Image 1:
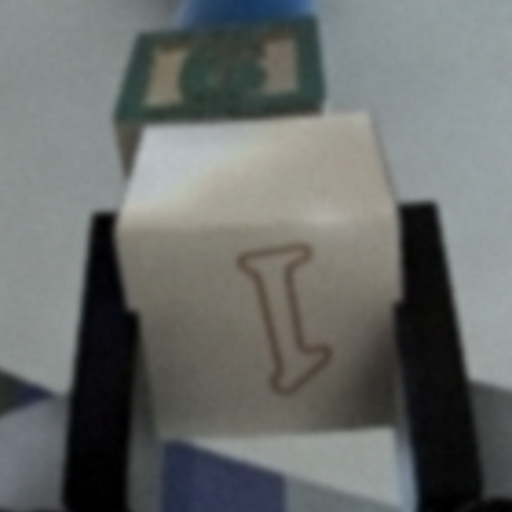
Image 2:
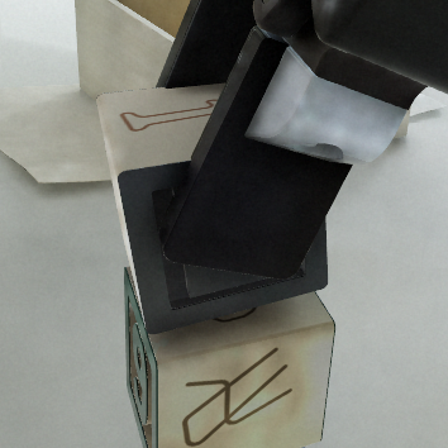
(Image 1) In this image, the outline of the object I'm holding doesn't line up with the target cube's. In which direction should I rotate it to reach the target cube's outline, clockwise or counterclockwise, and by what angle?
Counterclockwise, 2°.
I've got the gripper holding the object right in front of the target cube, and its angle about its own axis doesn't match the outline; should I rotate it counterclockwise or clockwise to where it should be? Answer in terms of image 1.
Rotate it 2° counterclockwise.
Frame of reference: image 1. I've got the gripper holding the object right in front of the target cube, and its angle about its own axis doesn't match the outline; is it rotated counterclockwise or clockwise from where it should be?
It's rotated 2° clockwise from where it should be.
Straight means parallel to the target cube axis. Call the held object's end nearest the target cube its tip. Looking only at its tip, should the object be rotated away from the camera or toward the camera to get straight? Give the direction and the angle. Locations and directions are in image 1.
Toward the camera, 6°
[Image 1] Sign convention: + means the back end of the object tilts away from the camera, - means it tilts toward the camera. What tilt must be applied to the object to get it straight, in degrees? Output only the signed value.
+6
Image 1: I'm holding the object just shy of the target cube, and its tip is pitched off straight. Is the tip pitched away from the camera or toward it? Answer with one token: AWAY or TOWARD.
AWAY
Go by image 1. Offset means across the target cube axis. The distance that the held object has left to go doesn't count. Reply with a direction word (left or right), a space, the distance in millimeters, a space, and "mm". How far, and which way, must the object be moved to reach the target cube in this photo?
left 4.8 mm
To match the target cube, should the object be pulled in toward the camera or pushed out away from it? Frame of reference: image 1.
Pushed out
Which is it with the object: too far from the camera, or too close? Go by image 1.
Too close to the camera, 0.6 mm.
